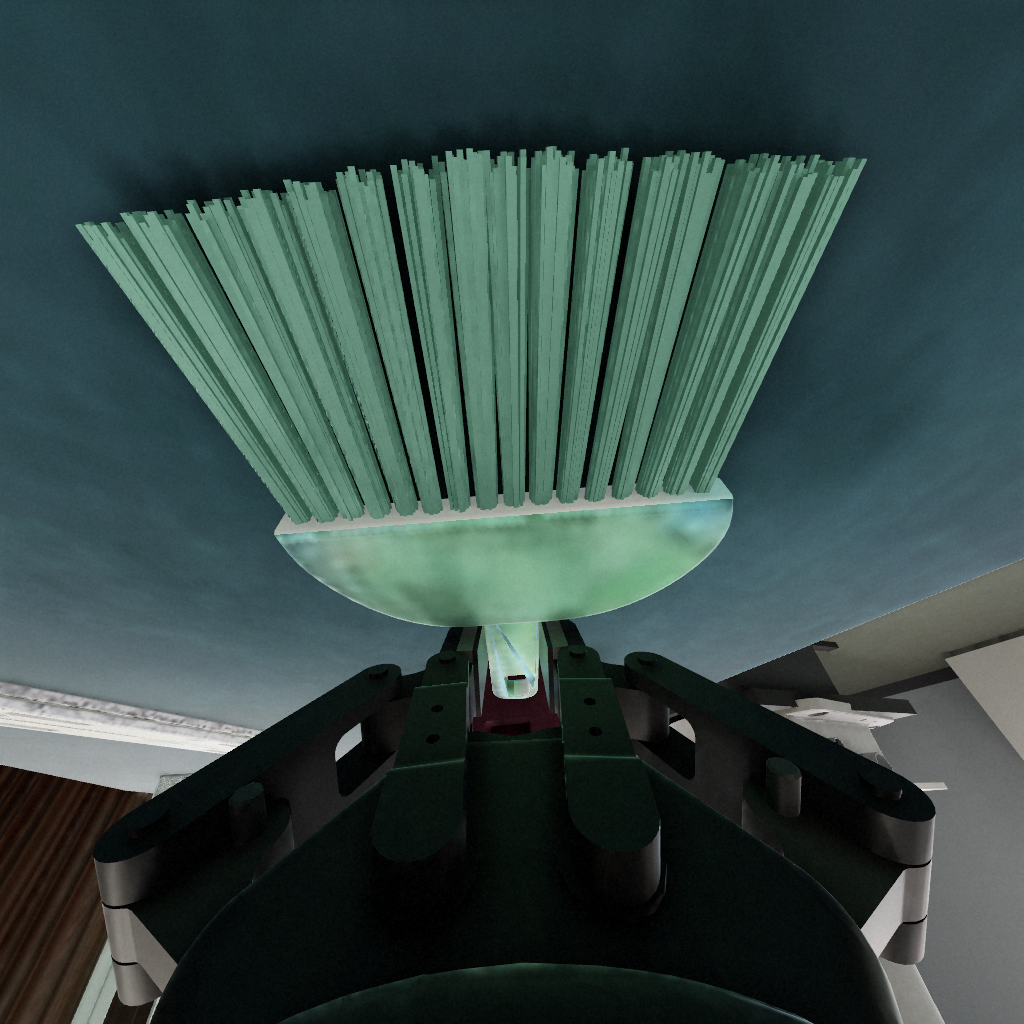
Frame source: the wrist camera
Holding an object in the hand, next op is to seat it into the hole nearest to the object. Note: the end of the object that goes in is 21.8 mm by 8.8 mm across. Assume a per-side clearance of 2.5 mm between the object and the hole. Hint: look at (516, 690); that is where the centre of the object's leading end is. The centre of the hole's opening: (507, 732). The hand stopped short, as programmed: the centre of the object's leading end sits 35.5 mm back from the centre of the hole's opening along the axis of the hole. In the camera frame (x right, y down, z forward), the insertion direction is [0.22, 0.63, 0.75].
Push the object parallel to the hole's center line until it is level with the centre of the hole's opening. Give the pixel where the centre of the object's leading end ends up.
(528, 707)

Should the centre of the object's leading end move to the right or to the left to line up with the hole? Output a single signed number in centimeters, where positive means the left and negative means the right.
+1.27

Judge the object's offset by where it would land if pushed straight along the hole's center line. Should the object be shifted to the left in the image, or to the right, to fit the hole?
It should be shifted to the left.

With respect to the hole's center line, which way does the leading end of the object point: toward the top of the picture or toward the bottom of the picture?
Down

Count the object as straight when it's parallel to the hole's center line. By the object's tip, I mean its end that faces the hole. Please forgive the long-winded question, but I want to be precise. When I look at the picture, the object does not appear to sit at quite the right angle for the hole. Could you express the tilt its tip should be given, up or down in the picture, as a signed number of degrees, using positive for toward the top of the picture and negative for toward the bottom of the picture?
+8°

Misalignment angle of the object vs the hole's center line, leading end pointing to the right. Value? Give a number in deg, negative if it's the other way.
-11

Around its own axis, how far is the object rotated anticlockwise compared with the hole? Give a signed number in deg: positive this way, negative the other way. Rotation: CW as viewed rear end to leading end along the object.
+1

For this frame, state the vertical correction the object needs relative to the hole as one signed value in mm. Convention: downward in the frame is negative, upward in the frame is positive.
-12.3 mm

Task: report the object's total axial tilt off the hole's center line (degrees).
13
